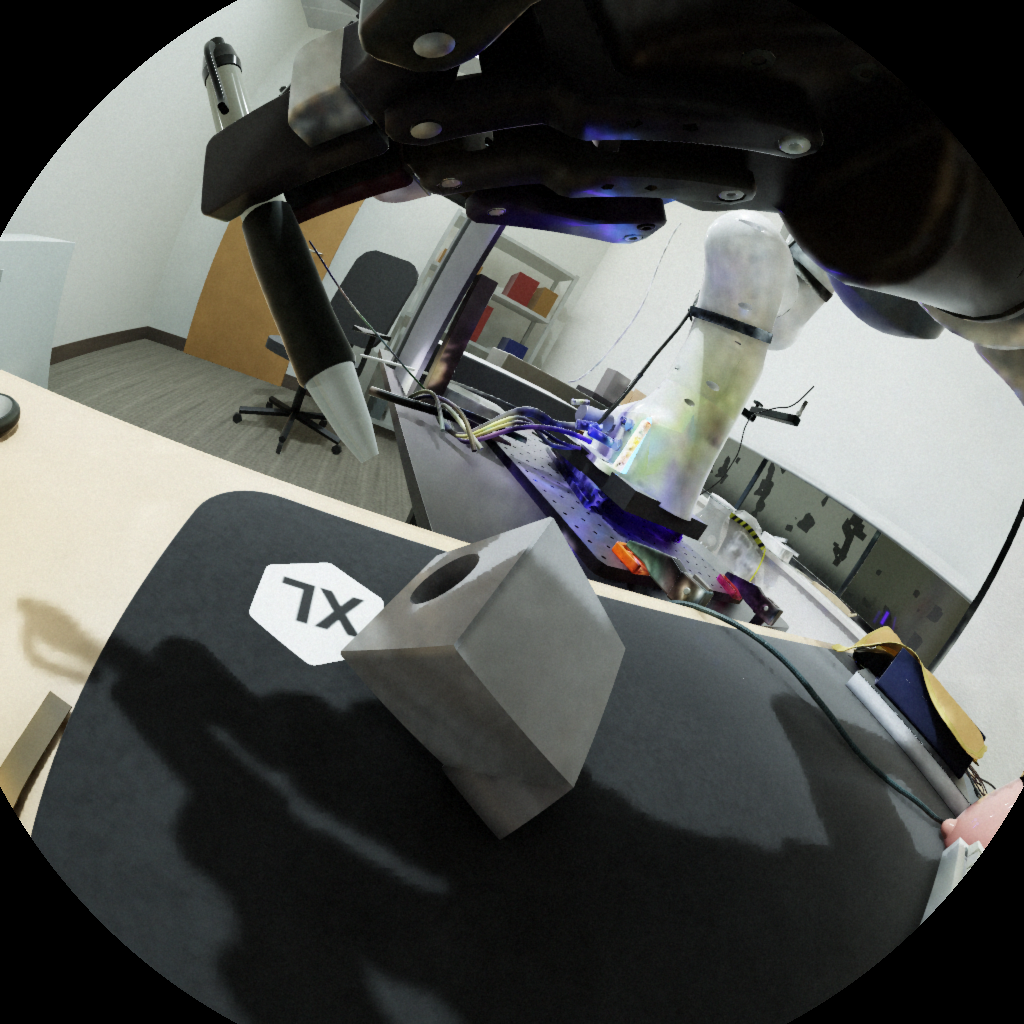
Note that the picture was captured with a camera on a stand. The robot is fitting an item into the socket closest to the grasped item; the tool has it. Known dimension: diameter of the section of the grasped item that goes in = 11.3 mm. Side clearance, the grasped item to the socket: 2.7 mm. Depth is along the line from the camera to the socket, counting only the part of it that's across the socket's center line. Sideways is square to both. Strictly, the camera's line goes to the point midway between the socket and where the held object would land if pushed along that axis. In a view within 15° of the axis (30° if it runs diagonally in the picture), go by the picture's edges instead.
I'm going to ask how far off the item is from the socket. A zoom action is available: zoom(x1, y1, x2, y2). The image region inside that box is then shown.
zoom(220, 230, 650, 660)
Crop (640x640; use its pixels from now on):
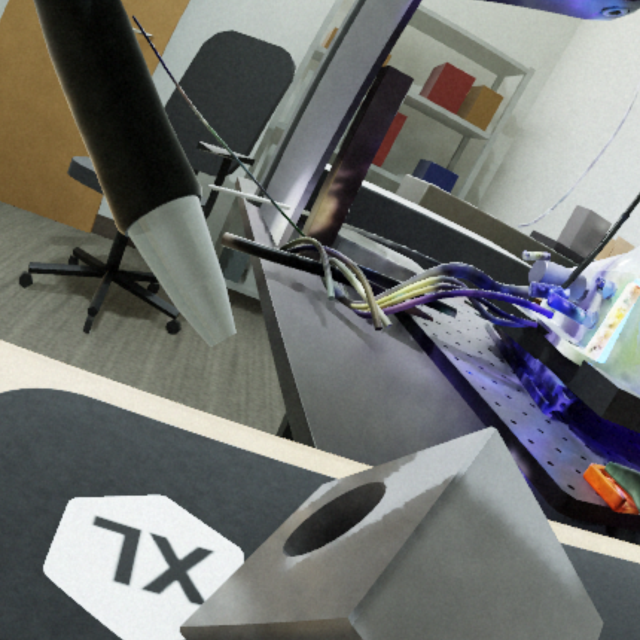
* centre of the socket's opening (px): (333, 517)
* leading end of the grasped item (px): (223, 340)
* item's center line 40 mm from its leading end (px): (99, 65)
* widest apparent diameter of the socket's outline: 123 px
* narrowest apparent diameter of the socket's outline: 35 px
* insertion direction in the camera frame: [0.50, 0.84, 0.23]
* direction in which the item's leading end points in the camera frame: [0.42, 0.87, 0.26]
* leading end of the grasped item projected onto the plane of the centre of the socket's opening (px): (343, 525)
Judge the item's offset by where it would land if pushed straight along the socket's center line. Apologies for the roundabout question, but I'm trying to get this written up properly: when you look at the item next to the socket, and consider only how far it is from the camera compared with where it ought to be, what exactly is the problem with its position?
It's too close to the camera
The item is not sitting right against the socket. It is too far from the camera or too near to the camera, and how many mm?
Too near to the camera, by 5.3 mm.
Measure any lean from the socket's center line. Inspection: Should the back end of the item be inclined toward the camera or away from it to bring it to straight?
The back end should be inclined 3° away from the camera.
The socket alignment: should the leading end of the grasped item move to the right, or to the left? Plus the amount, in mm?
left, 0.5 mm
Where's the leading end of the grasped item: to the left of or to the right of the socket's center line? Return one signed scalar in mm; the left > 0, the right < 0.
-0.5
